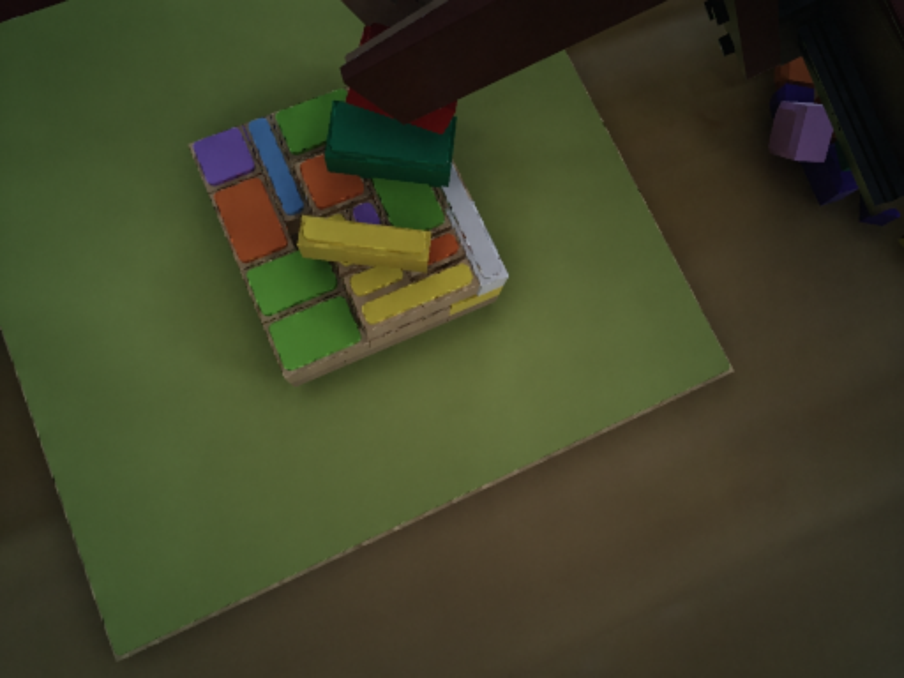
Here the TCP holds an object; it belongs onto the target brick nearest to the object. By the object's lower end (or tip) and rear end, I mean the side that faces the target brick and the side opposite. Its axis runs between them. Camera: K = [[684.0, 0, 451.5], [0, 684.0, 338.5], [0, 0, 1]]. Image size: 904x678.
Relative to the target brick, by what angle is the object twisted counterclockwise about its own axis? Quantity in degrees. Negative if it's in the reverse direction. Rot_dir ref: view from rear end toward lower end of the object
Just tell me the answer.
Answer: -4
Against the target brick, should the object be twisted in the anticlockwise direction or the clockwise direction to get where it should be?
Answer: anticlockwise
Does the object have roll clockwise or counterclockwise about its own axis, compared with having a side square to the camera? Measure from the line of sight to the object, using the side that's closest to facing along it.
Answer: Counterclockwise
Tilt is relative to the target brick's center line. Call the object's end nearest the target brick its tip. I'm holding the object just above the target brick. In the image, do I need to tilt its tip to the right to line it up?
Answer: Yes
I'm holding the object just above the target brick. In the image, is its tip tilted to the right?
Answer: No
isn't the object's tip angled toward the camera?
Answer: yes
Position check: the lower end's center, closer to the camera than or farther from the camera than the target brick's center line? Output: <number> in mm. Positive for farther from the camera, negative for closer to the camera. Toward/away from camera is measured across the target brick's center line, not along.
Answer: 5.2
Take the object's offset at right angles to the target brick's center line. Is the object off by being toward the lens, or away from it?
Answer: Away from the lens, 5.2 mm.
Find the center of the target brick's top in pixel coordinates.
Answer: (391, 132)
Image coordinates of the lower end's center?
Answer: (400, 91)
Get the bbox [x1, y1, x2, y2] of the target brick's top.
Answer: [327, 99, 453, 165]
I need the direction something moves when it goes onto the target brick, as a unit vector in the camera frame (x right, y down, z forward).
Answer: [-0.07, 0.20, 0.98]
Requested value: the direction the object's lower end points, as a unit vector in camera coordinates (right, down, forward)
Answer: [-0.32, 0.28, 0.91]
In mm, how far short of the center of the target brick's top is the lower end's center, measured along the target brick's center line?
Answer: 9.8 mm
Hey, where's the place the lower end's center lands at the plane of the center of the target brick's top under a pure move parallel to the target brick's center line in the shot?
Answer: (400, 113)
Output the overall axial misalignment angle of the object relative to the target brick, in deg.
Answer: 15
